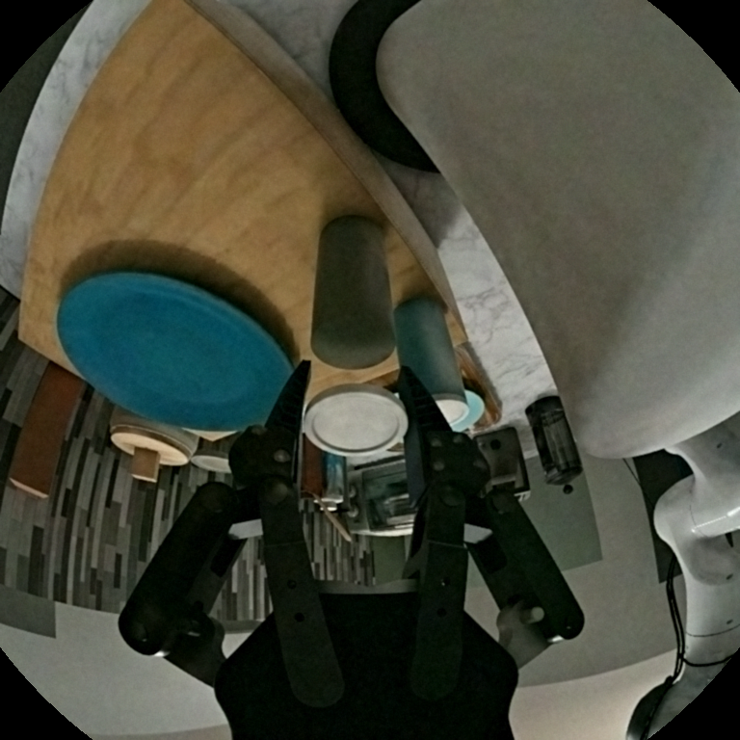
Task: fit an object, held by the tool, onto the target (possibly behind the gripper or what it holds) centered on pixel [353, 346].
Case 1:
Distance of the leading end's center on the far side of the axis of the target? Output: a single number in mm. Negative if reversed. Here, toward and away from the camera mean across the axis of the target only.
7
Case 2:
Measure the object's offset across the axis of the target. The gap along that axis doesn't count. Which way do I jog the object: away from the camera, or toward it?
toward
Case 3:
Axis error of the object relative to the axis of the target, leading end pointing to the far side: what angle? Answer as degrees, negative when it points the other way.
13.9
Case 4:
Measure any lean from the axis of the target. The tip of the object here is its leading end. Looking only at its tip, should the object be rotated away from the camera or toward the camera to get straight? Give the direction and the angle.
Toward the camera, 13.9°
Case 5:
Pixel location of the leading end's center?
(355, 418)
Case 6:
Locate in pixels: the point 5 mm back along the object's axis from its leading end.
(355, 428)
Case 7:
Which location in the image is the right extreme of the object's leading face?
(406, 417)
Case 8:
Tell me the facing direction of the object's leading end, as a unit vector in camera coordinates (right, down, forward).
[-0.04, -0.66, 0.75]
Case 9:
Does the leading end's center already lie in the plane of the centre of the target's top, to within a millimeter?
No
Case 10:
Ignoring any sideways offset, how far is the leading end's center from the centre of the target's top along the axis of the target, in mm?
33 mm
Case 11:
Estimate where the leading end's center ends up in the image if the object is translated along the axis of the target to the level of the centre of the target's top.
(353, 355)
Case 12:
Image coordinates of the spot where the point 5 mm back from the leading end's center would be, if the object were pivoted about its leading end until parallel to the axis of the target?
(355, 429)
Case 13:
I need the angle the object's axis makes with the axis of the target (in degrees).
13.9°
